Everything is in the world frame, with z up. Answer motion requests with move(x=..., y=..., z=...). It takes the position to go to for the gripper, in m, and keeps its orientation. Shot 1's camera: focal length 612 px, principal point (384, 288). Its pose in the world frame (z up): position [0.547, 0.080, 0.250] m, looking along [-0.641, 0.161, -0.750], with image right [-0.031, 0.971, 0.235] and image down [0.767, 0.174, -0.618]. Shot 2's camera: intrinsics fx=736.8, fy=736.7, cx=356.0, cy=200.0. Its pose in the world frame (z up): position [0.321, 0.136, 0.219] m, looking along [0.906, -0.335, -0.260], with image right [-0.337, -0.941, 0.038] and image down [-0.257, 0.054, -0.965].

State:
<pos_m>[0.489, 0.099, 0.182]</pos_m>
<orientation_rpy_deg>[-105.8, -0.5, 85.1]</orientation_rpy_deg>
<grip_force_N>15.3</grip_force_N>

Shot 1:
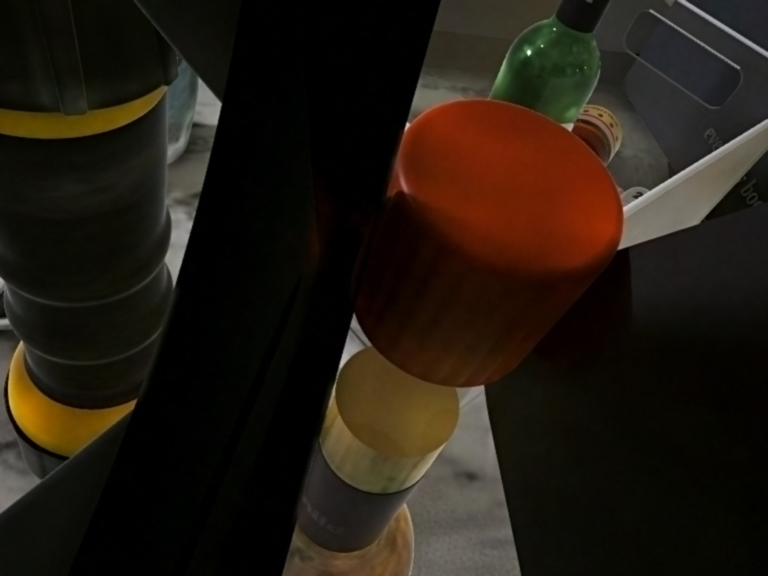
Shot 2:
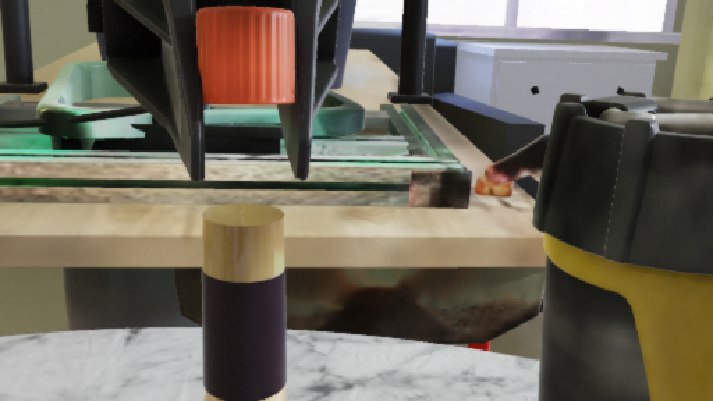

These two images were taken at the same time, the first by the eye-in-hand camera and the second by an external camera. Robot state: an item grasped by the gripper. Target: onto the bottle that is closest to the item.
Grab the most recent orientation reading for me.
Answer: [-105.8, -0.5, 85.1]
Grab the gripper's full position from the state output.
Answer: [0.489, 0.099, 0.182]
